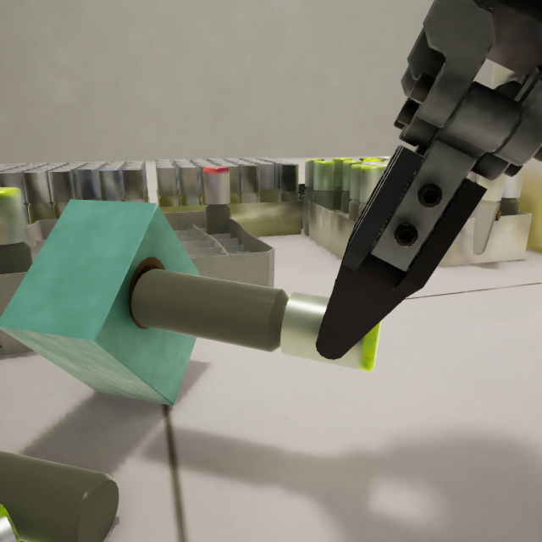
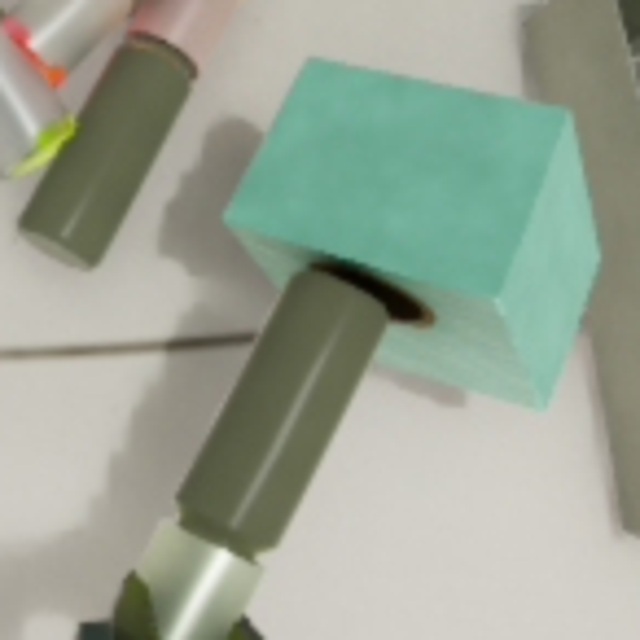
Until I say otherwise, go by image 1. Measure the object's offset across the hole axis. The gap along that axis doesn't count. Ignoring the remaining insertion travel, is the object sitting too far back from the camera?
No.

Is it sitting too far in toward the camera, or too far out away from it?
Too far in toward the camera

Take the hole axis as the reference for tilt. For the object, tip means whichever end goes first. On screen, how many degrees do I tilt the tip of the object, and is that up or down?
3°, down

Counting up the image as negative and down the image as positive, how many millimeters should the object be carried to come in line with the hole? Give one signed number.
-1 mm

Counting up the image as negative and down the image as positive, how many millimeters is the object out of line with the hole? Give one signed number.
+1 mm

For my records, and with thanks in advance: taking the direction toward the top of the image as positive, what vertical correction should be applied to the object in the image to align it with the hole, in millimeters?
+1 mm
